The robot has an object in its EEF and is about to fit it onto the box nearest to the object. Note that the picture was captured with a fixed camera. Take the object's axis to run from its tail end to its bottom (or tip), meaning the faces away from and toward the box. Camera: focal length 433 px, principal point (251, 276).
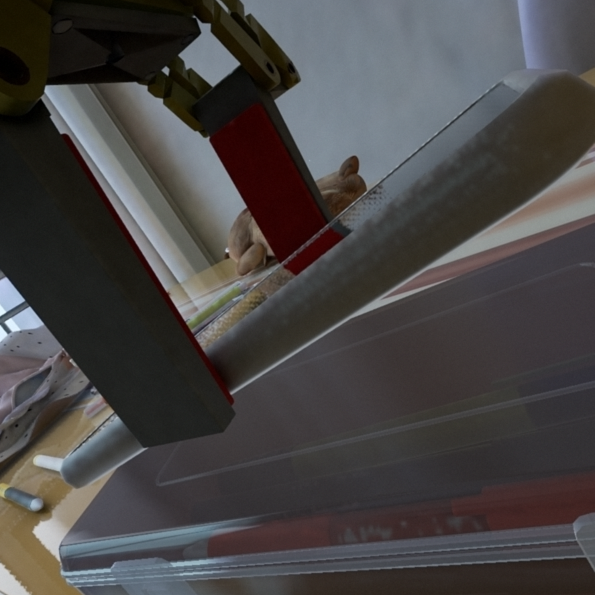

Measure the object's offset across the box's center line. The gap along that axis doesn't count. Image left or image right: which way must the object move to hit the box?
Image right
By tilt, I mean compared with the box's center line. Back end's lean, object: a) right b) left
b
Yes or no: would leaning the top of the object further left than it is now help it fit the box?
no
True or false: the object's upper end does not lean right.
true
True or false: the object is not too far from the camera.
False
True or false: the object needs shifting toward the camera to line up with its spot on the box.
True
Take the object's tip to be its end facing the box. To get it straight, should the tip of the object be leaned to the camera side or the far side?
Lean it 10° to the far side.
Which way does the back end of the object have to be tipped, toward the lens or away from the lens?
Toward the lens
